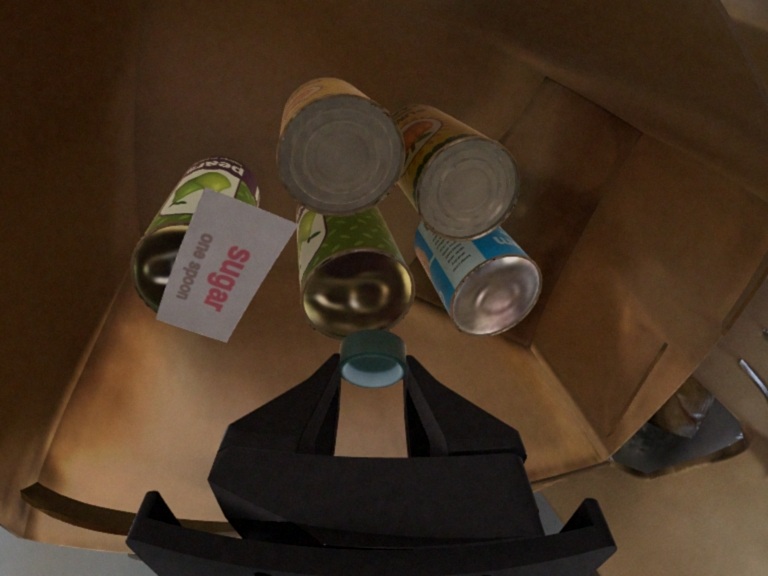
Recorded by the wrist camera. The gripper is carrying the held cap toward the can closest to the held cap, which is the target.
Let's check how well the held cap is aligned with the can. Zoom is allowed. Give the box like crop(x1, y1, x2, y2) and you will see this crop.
crop(250, 220, 460, 430)
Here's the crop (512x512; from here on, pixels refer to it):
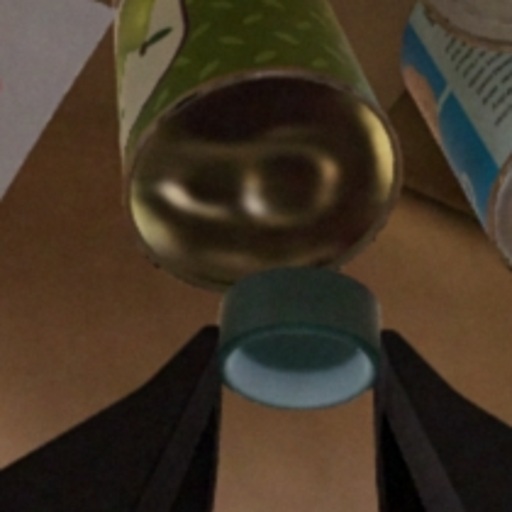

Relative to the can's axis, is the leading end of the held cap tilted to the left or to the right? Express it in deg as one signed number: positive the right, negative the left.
14

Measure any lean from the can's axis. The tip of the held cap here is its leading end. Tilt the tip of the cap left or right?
Left

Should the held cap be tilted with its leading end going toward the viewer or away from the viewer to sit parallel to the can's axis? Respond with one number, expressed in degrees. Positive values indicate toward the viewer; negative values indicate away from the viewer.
-7

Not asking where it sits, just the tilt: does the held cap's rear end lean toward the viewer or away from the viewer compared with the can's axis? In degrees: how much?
7° away

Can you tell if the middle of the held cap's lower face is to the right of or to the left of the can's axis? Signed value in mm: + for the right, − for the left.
0.2

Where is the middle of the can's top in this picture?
(264, 189)

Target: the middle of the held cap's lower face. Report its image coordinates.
(300, 315)

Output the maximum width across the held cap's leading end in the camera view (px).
162

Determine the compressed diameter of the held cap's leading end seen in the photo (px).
92

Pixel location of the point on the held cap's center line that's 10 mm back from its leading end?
(299, 364)

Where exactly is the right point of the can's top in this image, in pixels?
(393, 154)

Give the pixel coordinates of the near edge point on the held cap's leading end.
(284, 266)

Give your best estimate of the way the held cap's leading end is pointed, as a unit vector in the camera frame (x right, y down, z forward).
[0.00, -0.72, 0.69]

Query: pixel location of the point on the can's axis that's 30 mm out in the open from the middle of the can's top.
(292, 292)

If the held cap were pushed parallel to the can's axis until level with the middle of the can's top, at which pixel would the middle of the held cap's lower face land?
(265, 190)

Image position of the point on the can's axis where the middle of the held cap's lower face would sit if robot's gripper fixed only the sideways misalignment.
(298, 313)

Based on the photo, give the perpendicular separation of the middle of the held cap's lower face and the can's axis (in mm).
0.5
